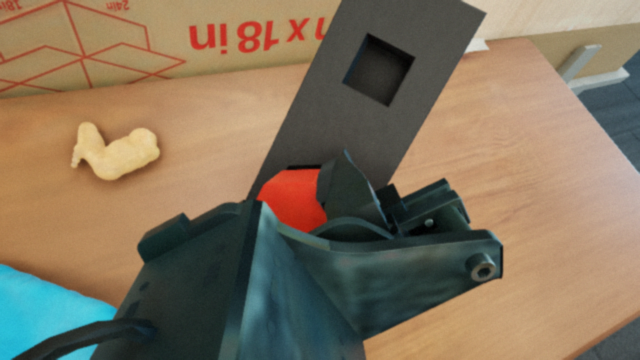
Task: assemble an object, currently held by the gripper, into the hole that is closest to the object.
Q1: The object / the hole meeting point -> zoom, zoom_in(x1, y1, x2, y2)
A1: zoom_in(250, 140, 390, 280)
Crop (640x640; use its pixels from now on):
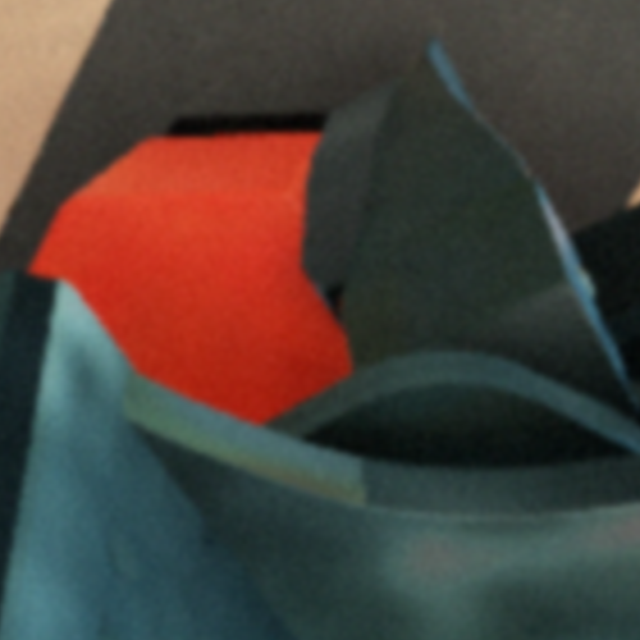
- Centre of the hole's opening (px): (274, 268)
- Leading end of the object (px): (251, 294)
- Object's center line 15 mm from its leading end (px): (222, 343)
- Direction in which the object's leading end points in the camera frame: [0.11, -0.20, 0.97]
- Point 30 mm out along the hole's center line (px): (202, 345)
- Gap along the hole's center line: 11 mm
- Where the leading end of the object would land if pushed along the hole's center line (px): (274, 269)
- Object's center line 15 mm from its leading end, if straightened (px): (213, 335)

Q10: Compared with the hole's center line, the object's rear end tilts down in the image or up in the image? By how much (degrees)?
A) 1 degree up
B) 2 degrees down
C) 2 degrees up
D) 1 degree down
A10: B

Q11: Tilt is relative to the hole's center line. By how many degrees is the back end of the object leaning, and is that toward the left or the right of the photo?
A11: 3°, toward the right.

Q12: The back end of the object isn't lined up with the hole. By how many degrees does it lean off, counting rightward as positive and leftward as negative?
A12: +3°
